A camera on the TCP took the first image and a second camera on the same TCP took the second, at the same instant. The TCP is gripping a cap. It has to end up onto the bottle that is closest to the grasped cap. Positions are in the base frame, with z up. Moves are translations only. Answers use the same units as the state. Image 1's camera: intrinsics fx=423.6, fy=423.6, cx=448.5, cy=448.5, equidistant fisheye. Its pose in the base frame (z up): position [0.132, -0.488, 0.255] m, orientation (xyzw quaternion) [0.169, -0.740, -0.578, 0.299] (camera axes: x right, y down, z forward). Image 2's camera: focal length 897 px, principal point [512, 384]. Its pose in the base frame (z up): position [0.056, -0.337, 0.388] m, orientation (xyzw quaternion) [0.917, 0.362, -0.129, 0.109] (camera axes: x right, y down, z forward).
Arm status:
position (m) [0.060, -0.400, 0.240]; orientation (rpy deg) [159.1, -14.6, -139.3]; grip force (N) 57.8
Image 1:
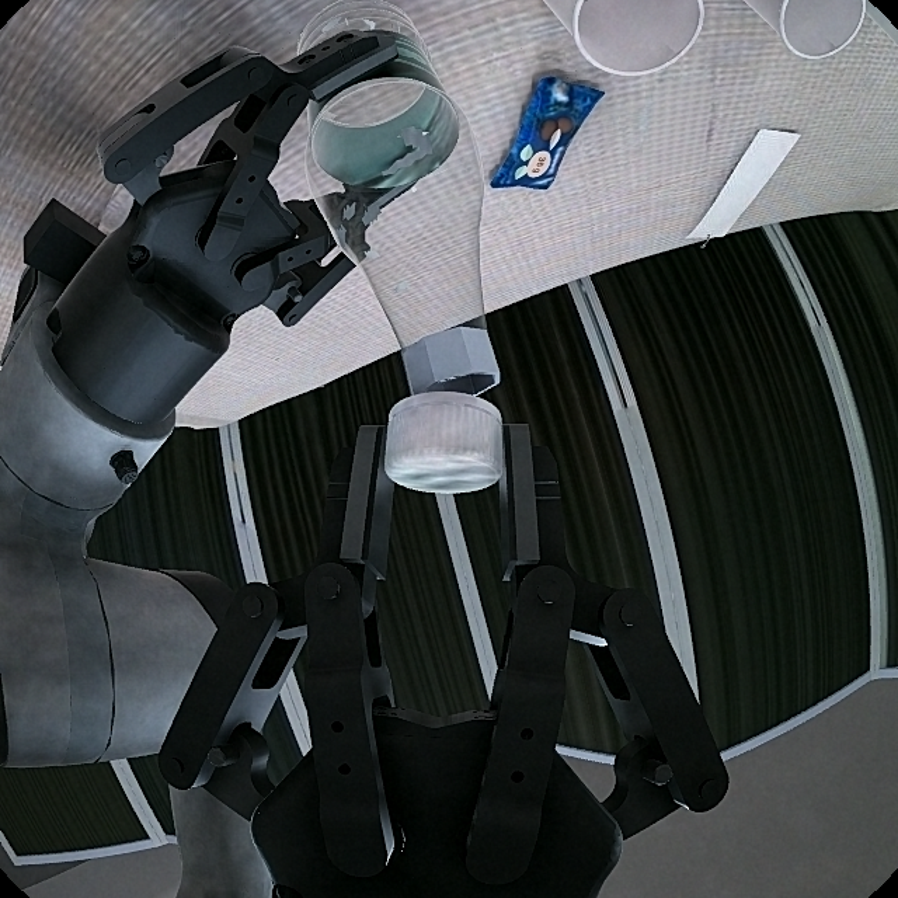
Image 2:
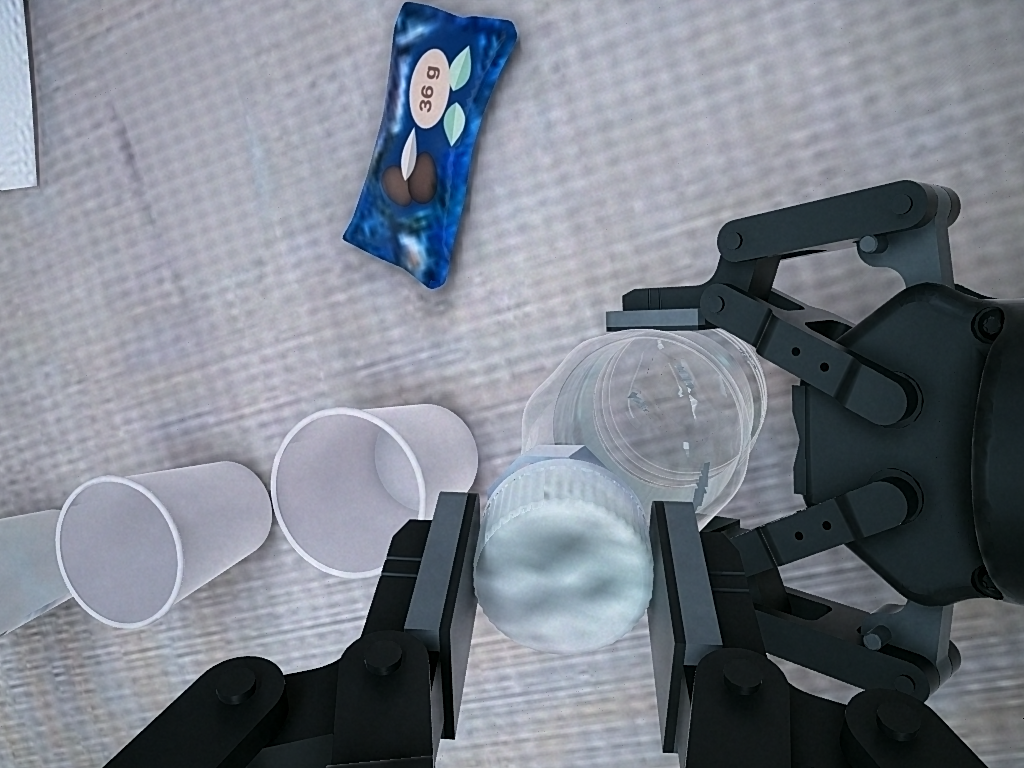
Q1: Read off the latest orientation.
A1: [159.1, -14.6, -139.3]
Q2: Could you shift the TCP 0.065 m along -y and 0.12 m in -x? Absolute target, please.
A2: [-0.060, -0.465, 0.240]
